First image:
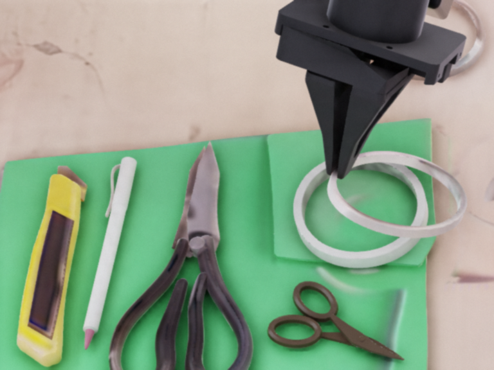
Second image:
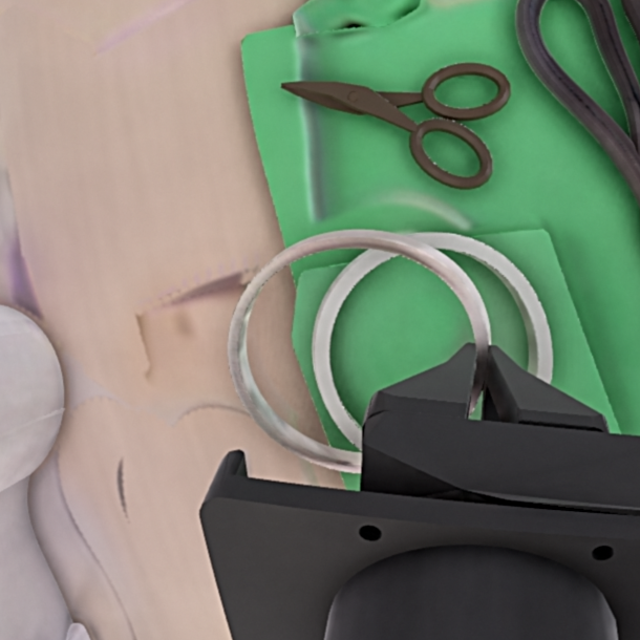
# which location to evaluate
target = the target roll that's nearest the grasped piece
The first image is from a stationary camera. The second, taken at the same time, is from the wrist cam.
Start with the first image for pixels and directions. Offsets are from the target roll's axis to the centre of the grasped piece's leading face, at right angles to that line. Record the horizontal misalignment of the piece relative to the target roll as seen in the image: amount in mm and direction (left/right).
23.6 mm right

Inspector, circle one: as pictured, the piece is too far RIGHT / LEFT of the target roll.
Right

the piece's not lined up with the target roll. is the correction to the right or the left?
to the left

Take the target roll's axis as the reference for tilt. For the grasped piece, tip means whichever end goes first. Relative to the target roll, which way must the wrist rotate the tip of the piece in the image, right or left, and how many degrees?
Right, 15 degrees

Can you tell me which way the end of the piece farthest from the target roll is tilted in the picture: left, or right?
Right

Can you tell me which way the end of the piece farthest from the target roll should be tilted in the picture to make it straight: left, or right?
Left

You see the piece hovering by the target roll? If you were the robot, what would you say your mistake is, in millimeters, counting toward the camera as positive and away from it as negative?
+13.0 mm

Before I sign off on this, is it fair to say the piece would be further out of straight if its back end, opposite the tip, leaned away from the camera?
Yes
